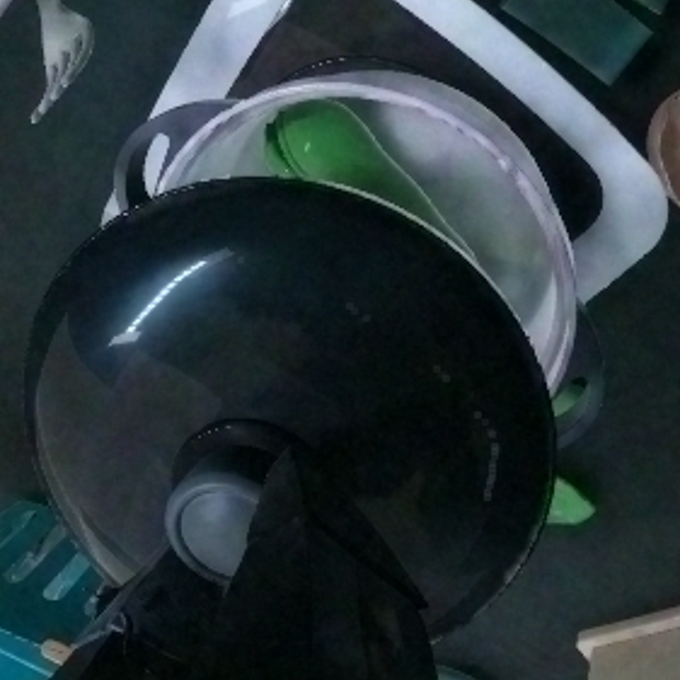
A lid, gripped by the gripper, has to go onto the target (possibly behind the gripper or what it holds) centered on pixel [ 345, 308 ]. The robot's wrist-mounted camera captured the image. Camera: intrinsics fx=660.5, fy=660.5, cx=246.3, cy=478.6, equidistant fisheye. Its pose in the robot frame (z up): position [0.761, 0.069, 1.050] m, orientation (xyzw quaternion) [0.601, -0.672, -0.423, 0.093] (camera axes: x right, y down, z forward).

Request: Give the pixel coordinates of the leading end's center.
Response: [272, 455]
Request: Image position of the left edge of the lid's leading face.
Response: [40, 331]
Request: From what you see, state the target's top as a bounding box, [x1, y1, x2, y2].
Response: [145, 83, 575, 475]
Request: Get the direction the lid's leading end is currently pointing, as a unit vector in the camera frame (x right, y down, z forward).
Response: [0.29, -0.52, 0.80]
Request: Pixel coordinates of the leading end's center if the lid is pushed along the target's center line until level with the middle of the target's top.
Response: [337, 335]
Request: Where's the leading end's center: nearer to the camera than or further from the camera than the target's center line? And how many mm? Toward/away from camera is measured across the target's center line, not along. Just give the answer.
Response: 9.1 mm further
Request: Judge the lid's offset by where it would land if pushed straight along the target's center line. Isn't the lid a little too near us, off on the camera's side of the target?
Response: No
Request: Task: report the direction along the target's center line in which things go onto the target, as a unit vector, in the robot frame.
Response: [0.00, 0.00, -1.00]
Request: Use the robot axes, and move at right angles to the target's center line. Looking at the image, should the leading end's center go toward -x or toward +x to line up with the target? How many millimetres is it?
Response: 8.3 mm +x
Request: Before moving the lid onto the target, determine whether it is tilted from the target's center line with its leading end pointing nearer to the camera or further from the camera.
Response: further
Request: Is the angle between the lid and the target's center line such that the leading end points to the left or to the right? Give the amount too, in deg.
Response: 1 degree left
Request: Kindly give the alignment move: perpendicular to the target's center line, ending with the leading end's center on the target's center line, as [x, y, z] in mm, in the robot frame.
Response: [8.3, -4.0, 0.0]
